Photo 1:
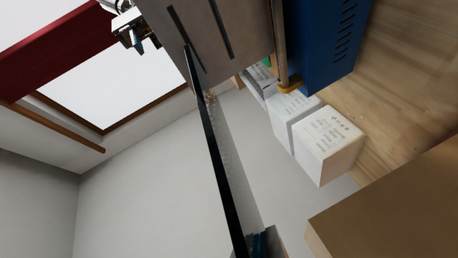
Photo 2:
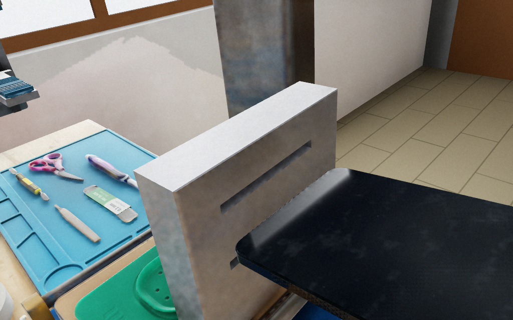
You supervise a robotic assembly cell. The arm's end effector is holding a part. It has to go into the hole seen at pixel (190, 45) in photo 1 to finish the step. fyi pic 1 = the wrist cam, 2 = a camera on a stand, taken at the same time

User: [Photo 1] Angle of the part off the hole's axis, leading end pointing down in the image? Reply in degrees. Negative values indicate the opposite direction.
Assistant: -5
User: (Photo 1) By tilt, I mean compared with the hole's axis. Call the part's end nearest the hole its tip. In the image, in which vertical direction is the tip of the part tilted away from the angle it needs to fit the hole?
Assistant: Up
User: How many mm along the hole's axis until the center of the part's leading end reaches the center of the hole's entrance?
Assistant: 26.6 mm
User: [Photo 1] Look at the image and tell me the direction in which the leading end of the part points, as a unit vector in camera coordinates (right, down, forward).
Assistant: [-0.27, -0.75, 0.61]
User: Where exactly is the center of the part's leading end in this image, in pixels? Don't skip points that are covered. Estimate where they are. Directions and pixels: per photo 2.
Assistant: (288, 205)
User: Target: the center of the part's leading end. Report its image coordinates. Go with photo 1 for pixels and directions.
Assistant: (203, 75)
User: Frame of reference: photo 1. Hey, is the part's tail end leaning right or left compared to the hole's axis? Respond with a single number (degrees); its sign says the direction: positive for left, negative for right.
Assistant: 6
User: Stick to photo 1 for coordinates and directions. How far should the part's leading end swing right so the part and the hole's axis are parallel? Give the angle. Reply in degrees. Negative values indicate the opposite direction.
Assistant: -6
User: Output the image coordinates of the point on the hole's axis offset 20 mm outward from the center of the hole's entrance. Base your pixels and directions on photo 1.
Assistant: (195, 53)
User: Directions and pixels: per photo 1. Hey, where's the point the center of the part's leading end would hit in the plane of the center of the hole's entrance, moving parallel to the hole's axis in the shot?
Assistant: (196, 63)
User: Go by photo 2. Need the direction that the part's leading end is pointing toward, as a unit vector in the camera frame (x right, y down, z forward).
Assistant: [-0.71, -0.19, 0.68]
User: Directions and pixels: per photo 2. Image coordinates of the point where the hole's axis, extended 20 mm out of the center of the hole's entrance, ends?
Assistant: (302, 185)
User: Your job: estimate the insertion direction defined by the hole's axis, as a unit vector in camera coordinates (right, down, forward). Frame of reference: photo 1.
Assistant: [-0.38, -0.66, 0.65]
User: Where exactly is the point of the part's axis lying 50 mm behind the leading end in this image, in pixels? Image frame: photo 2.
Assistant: (396, 243)
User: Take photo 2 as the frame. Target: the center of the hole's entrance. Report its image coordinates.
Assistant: (271, 173)
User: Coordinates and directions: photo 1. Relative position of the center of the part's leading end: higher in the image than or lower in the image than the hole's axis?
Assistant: lower
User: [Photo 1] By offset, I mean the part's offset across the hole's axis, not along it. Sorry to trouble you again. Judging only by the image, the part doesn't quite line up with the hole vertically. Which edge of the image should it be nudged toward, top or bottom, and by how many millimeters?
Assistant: Top, 20.2 mm
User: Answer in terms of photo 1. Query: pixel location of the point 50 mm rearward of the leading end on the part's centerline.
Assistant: (213, 108)
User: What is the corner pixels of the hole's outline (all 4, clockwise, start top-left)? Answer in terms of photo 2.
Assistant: (219, 205), (311, 139), (311, 148), (221, 215)
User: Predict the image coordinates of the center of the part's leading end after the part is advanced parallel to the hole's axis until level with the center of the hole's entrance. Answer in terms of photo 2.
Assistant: (244, 186)
